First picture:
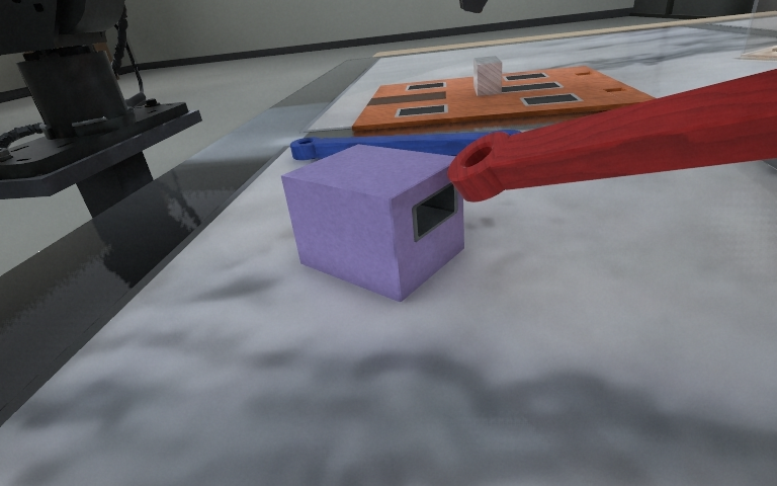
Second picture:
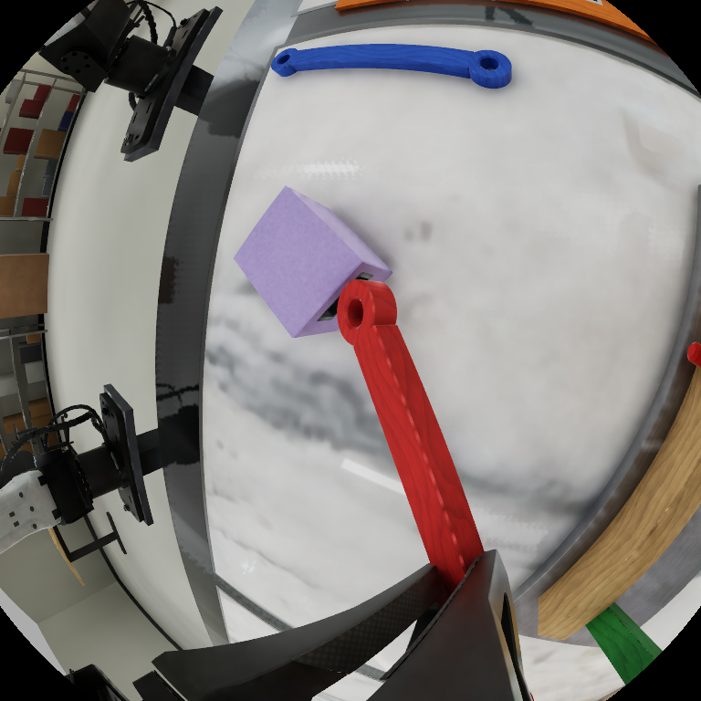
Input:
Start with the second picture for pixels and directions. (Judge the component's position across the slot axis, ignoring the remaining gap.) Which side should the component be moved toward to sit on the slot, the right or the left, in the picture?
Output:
left

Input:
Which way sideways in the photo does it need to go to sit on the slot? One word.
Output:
left

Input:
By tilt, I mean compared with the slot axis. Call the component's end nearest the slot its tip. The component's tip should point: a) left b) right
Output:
a

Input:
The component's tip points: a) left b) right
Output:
b

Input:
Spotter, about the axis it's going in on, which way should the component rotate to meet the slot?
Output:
Clockwise

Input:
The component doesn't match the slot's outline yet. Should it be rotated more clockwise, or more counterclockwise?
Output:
It should be rotated more clockwise.

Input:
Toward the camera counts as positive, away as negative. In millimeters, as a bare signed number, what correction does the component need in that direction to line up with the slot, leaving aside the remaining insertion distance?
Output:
-13.2

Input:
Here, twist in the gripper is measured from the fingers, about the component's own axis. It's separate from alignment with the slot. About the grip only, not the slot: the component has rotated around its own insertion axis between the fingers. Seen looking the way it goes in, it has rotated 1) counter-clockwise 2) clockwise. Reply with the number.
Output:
1

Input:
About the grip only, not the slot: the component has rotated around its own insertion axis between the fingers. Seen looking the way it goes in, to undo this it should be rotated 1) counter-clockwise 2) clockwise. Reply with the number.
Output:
2

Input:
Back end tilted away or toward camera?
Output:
toward

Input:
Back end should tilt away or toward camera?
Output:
away
